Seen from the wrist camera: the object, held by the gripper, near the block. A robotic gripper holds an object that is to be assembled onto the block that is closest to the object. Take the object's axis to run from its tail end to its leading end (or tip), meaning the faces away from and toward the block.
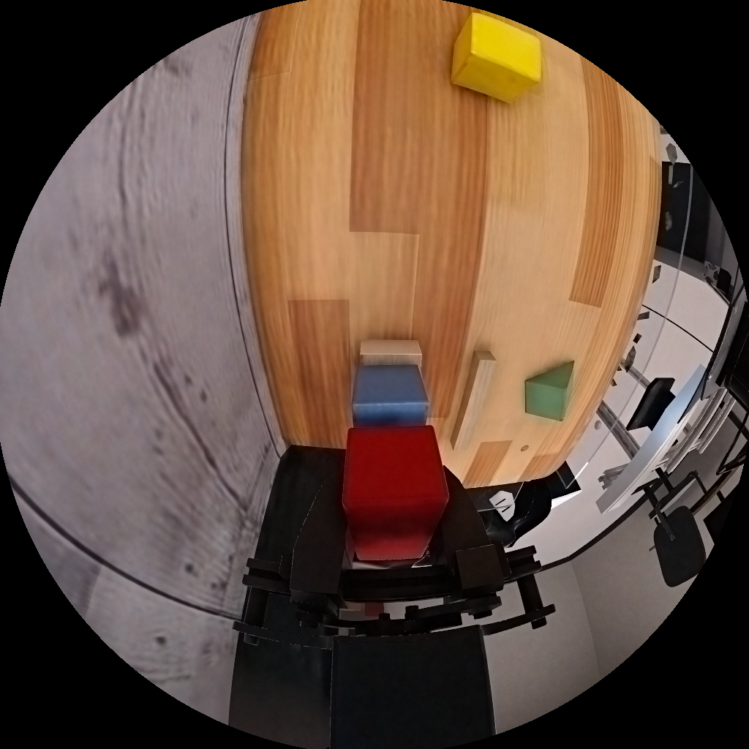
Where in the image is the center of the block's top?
[388, 454]
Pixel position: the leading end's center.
[389, 474]
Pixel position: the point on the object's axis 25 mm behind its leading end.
[392, 527]
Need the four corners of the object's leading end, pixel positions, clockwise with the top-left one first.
[347, 425], [433, 423], [416, 504], [358, 506]
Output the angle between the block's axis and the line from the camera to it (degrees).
51.0 degrees
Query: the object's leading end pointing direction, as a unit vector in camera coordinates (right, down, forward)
[-0.01, -0.56, 0.83]
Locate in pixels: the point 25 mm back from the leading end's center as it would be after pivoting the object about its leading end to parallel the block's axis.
[391, 527]
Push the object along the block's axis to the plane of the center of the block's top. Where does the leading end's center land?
[388, 459]
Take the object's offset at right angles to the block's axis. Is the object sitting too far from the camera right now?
Yes
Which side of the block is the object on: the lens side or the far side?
the far side
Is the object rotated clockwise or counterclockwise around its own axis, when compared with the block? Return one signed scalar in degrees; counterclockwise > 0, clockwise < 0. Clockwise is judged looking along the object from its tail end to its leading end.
0.7
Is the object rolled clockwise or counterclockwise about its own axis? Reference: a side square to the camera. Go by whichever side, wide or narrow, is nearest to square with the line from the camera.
Clockwise
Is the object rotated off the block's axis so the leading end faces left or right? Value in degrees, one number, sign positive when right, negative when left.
-0.3
